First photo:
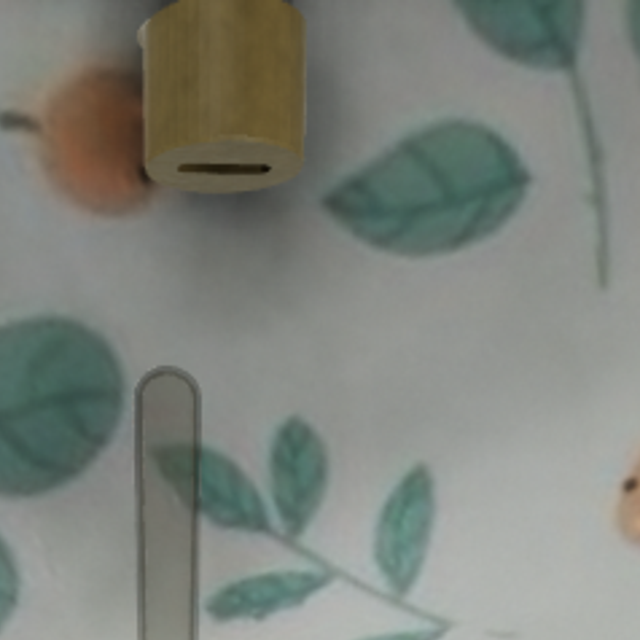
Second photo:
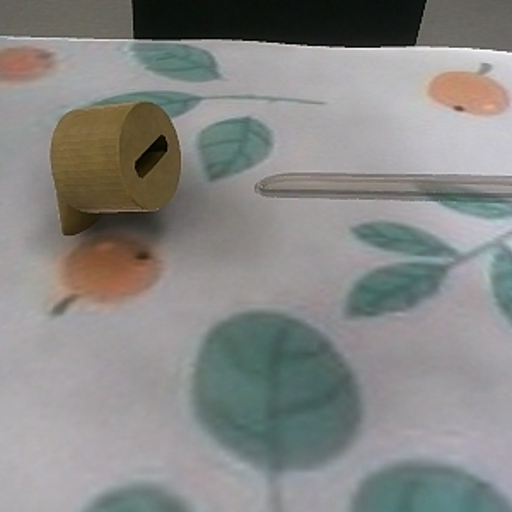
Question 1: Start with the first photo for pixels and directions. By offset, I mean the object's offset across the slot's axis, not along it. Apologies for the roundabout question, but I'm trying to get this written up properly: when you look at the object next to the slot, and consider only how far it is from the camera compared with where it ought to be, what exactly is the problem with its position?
It's too far from the camera
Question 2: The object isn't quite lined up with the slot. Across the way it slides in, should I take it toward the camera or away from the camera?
toward
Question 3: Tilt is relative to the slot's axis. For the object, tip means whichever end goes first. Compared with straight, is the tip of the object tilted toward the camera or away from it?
The tip is tilted 5° toward the camera.
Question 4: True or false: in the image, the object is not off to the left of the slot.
False
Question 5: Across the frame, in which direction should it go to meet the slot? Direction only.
right
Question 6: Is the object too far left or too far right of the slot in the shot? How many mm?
Left, 8 mm
